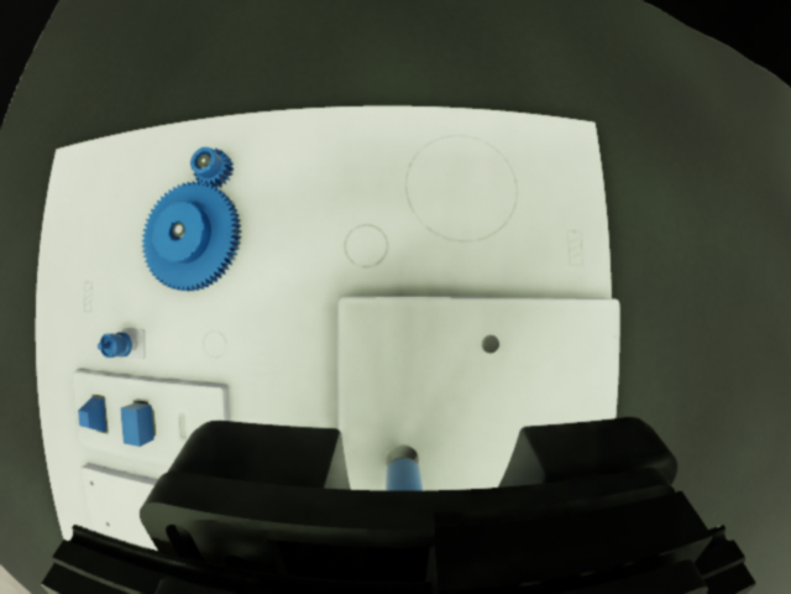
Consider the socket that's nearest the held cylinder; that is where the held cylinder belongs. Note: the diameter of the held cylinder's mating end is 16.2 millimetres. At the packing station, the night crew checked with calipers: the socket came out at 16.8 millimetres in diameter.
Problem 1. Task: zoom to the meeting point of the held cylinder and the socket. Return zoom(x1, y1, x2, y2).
zoom(330, 410, 460, 540)
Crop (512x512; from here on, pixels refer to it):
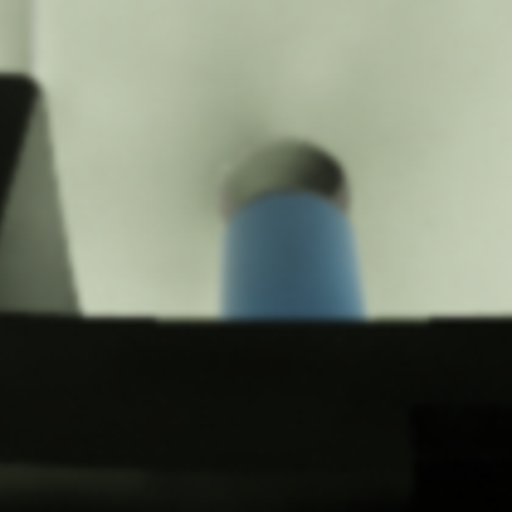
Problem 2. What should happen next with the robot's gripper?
Swing the held cylinder's rear end 7° nearer to the camera, pivoting on its leading end. Then push it straight in.
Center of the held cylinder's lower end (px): x=288, y=244
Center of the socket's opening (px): x=283, y=199
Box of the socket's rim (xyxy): [217, 137, 349, 259]
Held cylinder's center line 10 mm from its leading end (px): x=290, y=285
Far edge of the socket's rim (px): x=286, y=259
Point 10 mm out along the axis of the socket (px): x=285, y=226
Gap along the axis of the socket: 16.6 mm
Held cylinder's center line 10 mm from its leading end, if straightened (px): x=290, y=276
